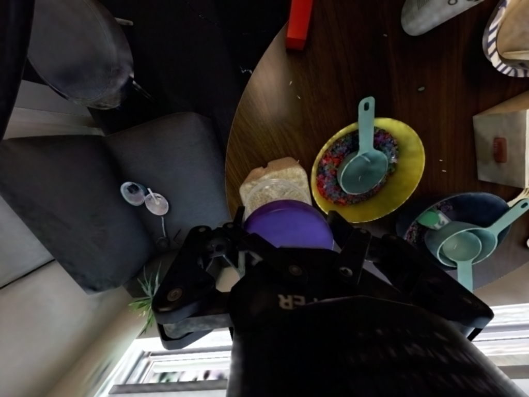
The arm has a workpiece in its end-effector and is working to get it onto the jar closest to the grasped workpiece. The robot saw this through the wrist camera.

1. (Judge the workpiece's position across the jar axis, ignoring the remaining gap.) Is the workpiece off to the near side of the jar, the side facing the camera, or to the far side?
far

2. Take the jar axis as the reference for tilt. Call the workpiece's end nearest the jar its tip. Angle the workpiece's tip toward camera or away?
away

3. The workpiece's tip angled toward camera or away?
toward

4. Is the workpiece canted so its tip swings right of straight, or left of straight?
Left

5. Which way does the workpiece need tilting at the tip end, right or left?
Right

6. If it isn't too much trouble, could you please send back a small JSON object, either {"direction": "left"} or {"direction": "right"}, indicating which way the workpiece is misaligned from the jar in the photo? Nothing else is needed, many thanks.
{"direction": "right"}

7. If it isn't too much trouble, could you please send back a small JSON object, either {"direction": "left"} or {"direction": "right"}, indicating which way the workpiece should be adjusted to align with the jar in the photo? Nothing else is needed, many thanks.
{"direction": "left"}
